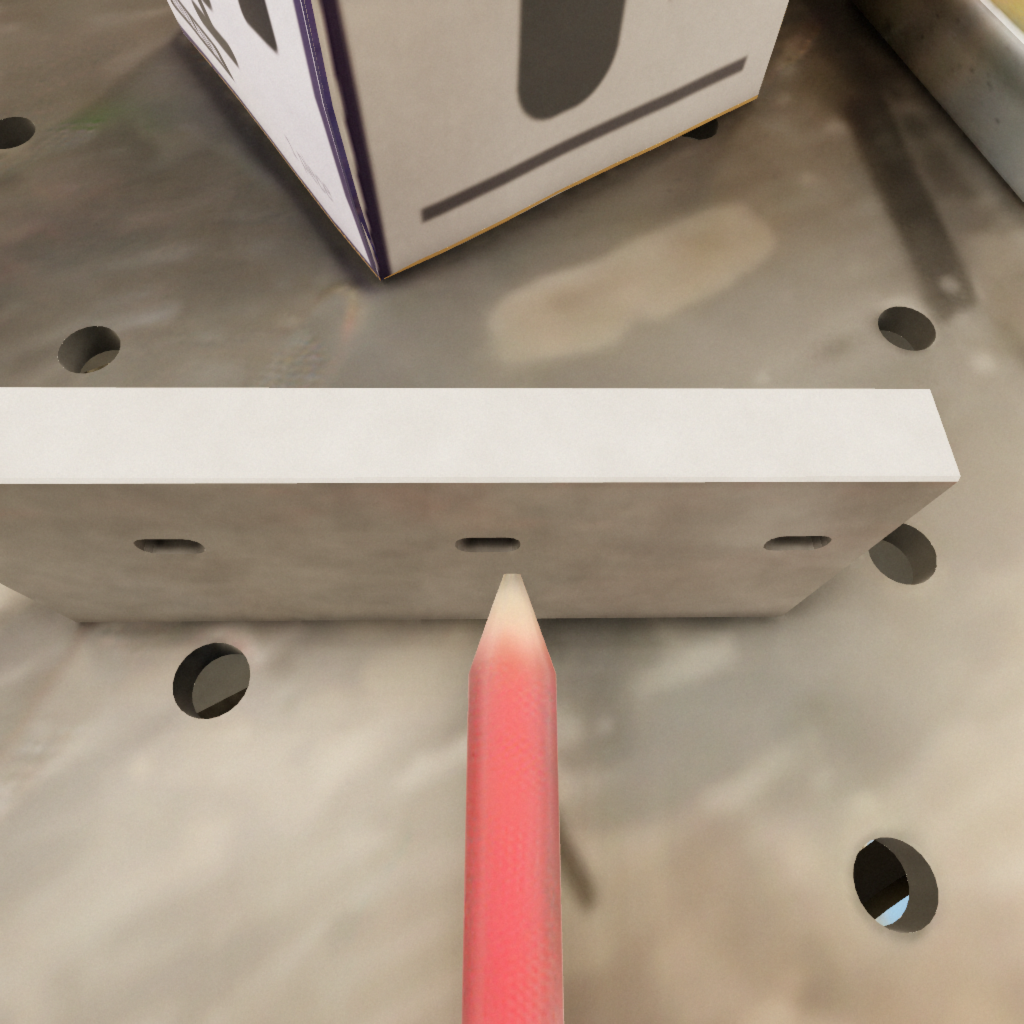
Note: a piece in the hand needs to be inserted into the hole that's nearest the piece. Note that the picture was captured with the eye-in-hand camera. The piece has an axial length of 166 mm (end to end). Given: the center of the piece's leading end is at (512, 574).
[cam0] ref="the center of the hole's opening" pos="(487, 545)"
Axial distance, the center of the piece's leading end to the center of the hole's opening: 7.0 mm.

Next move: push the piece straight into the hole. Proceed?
Not yet. Swing the piece's rear end 6.7 deg toward the viewer, pivoting on its leading end. Shift the piece 3.8 mm to the left and 4.7 mm away from the viewer. Then guide it straight in.
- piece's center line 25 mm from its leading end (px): (512, 747)
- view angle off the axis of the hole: 66.9 deg
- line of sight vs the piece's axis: 76.2 deg
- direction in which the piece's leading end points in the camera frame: [0.00, -0.94, 0.33]
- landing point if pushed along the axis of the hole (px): (511, 533)
